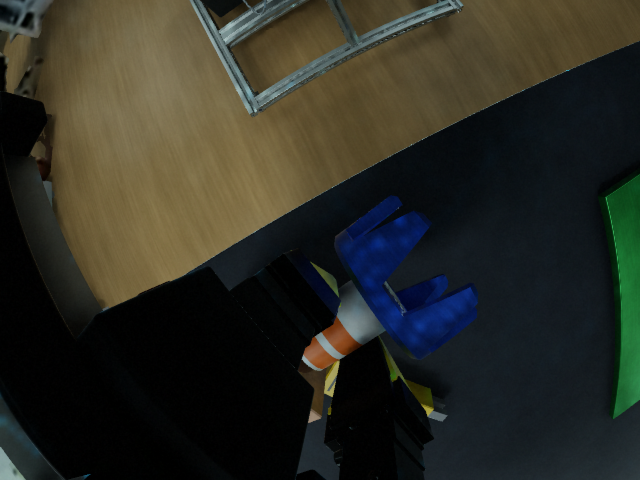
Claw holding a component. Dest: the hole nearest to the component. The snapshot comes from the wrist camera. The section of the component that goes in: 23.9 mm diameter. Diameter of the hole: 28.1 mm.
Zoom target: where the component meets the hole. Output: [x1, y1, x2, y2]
[250, 160, 550, 460]
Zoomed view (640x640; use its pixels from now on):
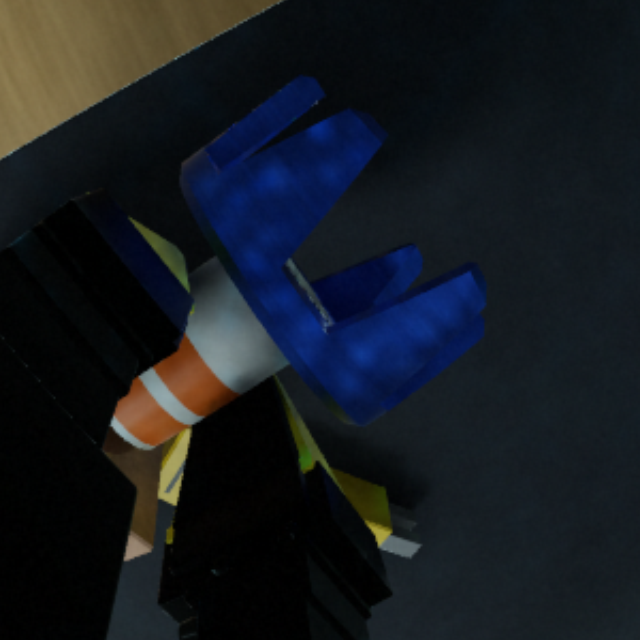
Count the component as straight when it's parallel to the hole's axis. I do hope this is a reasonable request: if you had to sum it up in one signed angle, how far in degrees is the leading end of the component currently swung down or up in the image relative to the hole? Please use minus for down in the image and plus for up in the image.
-2°
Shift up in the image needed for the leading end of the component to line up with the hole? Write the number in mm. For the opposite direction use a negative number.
3.4
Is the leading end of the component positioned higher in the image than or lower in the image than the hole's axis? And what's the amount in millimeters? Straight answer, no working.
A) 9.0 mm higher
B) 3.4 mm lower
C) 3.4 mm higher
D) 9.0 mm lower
B
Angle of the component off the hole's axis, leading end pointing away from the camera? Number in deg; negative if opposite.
-8
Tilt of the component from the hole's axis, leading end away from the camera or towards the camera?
towards
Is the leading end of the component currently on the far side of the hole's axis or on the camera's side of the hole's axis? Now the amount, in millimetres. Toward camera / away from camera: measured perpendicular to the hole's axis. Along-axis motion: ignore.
1.2 mm to the camera's side
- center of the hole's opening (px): x=96, y=389
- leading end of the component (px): x=119, y=396
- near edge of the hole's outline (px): x=60, y=408
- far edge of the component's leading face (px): x=137, y=385
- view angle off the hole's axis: 58 deg
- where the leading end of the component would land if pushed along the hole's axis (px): x=102, y=405
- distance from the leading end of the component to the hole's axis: 3.6 mm
